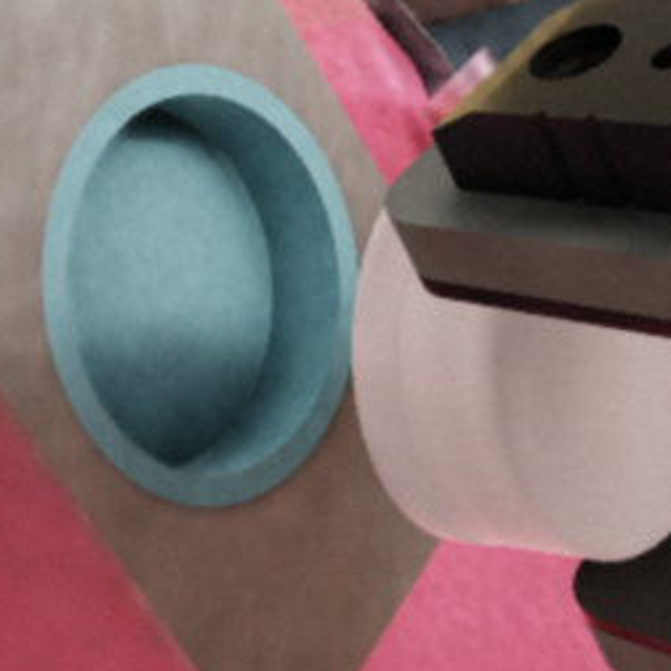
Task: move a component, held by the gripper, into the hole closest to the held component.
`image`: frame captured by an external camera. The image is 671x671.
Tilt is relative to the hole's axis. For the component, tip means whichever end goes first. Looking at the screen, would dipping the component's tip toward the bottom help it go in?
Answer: Yes
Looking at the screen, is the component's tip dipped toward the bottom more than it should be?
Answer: No
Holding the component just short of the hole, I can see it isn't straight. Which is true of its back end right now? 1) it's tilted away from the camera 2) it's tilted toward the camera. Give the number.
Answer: 1
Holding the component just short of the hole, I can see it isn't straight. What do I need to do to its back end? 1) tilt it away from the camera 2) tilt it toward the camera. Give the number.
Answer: 2
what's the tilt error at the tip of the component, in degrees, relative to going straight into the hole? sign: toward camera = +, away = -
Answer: +4°
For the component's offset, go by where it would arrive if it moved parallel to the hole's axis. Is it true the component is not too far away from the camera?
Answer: No
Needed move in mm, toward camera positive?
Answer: 3.1 mm
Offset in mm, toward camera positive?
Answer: -3.1 mm
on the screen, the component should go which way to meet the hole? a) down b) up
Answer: b
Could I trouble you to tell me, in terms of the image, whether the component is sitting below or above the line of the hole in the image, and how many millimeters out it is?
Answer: Below, 5.8 mm
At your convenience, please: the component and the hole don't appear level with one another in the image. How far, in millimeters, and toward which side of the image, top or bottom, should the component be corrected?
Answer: Toward the top, 5.8 mm
